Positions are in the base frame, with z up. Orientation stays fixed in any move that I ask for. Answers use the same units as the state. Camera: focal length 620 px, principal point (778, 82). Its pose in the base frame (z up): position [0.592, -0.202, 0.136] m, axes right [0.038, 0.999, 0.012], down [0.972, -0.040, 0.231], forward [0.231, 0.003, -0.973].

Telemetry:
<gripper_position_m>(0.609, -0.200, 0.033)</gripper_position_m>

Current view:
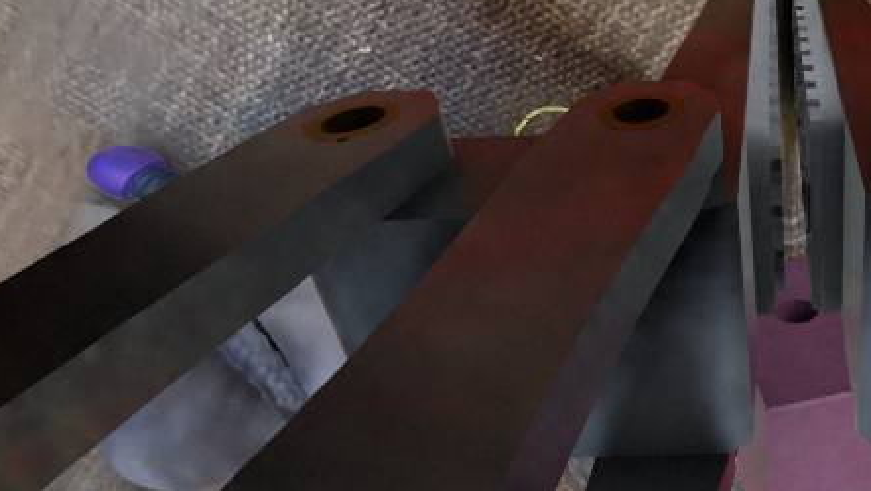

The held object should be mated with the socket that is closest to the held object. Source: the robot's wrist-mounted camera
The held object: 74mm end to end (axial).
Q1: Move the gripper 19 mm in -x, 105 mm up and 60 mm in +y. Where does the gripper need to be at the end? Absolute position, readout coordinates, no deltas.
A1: (0.590, -0.140, 0.138)
